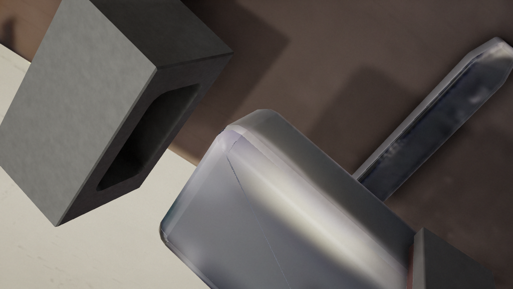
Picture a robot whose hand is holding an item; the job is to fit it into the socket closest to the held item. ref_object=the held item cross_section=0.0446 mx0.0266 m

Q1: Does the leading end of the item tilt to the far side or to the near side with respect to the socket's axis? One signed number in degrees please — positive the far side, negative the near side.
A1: +0.1
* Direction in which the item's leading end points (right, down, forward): [-0.74, -0.65, 0.17]

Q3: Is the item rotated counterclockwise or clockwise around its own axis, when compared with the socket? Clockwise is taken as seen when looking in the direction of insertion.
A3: Counterclockwise

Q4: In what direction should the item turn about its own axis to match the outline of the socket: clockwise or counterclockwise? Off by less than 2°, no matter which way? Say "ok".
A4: Clockwise
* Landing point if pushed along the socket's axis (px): (141, 100)
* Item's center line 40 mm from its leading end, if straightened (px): (310, 272)
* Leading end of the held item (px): (206, 166)
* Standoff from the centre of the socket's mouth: 27.0 mm

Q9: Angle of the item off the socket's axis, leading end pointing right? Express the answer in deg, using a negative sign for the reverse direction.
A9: -3.2

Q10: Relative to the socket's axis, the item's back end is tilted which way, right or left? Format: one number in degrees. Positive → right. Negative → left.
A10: +3.2
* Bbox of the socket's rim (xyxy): [90, 80, 206, 195]

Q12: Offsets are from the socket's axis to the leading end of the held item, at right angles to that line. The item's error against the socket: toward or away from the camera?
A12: Toward
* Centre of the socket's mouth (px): (149, 137)
